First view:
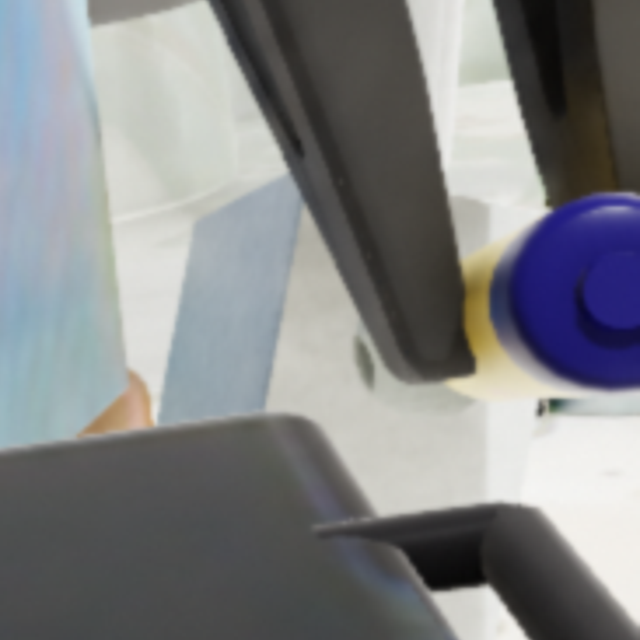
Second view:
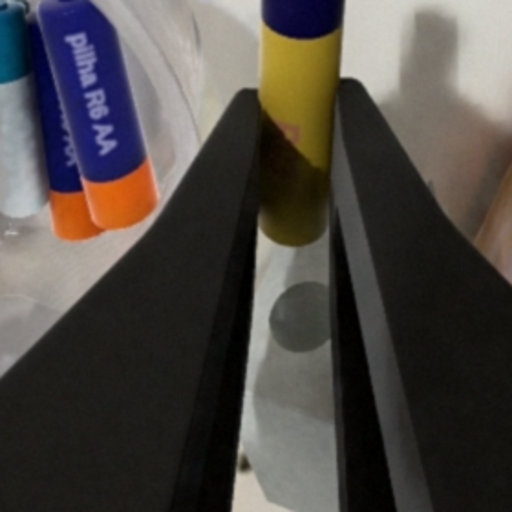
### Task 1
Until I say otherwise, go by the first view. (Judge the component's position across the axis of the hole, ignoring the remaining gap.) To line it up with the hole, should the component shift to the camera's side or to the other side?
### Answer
the other side
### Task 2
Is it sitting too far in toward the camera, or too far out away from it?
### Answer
Too far in toward the camera
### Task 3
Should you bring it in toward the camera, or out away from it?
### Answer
Out away from it
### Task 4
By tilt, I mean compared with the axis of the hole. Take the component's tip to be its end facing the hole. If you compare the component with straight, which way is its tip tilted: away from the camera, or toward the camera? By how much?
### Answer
Away from the camera, 15 degrees
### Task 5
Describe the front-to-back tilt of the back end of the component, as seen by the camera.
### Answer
Leaning toward the camera
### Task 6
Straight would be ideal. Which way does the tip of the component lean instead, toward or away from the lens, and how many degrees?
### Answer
Away from the lens, 15°
